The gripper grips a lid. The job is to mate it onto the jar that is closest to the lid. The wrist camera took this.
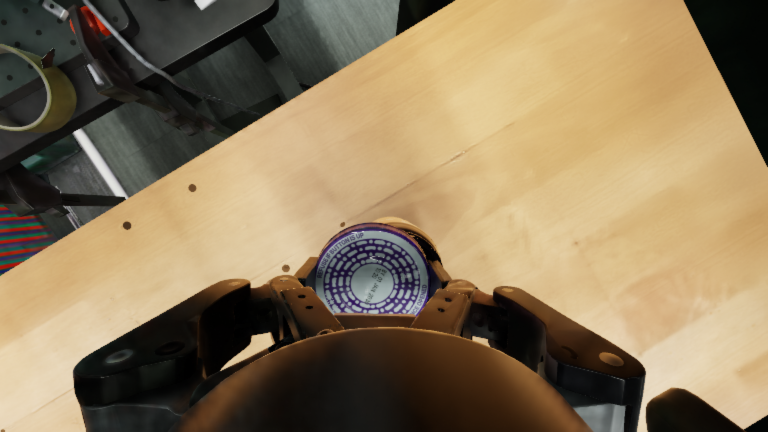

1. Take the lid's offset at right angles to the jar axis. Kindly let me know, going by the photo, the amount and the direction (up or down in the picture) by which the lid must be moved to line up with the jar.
Down, 6 mm
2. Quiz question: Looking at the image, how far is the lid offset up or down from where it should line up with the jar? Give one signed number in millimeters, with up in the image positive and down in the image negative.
+6 mm
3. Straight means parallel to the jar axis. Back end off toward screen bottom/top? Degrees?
Toward screen bottom, 10°
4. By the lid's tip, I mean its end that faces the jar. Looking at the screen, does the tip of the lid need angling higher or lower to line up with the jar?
Lower
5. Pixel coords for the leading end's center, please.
[372, 277]
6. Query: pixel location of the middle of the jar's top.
[398, 281]
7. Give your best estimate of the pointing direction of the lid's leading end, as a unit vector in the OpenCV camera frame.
[-0.04, -0.21, 0.98]
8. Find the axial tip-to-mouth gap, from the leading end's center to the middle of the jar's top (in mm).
11 mm
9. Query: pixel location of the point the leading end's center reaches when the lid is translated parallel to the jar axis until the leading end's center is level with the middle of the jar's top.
[372, 272]
